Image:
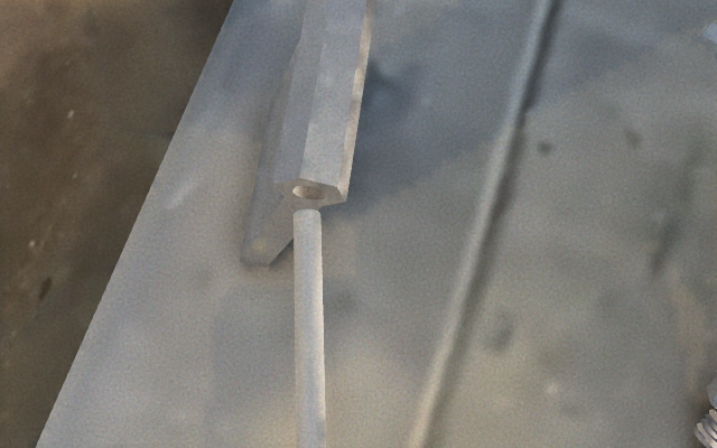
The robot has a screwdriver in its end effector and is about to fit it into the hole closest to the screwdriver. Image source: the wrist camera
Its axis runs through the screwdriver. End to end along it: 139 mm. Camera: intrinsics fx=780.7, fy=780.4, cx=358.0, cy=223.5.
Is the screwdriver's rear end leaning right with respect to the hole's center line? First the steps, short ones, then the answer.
Leading end at [307, 212]
30 mm back along its center line: [311, 401]
If it were straight, that would be at [275, 400]
The difference has a component of 35.3 px right
At about 6.73 px/mm, that's 35.3 / 6.73 = 5.2 mm
Its rear end leans asin(5.2 / 30) = 10° that way, so its leading end points left
So: Yes
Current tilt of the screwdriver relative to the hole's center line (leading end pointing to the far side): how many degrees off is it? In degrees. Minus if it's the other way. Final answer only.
2
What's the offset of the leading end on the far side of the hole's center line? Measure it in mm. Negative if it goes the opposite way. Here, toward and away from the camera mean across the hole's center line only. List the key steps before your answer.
Leading end at [307, 212], hole at [310, 192]
Gap along the axis ≈ 7.7 mm
Pushed straight in, it lands at [314, 169]
Its miss has a component of 24.1 px to the near side
Scale that way ≈ 2.16 px/mm
Offset = 24.1 / 2.16 = 11.2 mm
So: -11.2
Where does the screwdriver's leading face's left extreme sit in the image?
[293, 212]
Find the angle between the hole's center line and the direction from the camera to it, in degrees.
69
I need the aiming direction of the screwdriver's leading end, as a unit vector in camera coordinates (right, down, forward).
[-0.04, -0.94, 0.34]
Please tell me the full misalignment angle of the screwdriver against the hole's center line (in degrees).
10
